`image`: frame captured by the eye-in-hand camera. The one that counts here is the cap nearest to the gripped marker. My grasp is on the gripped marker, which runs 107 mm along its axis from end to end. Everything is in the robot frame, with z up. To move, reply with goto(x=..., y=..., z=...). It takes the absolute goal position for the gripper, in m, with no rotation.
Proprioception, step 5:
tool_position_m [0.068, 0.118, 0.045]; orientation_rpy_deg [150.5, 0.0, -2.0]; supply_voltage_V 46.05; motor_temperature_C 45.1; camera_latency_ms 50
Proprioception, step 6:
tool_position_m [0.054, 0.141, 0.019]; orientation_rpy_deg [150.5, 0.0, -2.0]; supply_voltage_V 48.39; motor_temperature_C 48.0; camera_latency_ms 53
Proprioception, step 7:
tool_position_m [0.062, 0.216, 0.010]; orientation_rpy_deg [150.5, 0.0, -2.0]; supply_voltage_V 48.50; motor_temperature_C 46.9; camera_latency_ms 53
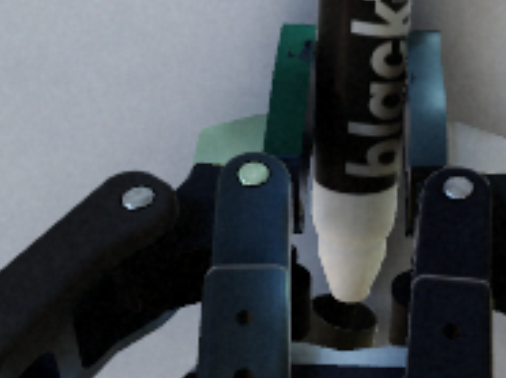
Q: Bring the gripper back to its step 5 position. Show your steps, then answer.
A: Now at [0.062, 0.216, 0.010]
Move by [0.006, -0.098, 0.035]
x: 0.062 + 0.006 = 0.068
y: 0.216 - 0.098 = 0.118
z: 0.010 + 0.035 = 0.045
Answer: goto(x=0.068, y=0.118, z=0.045)
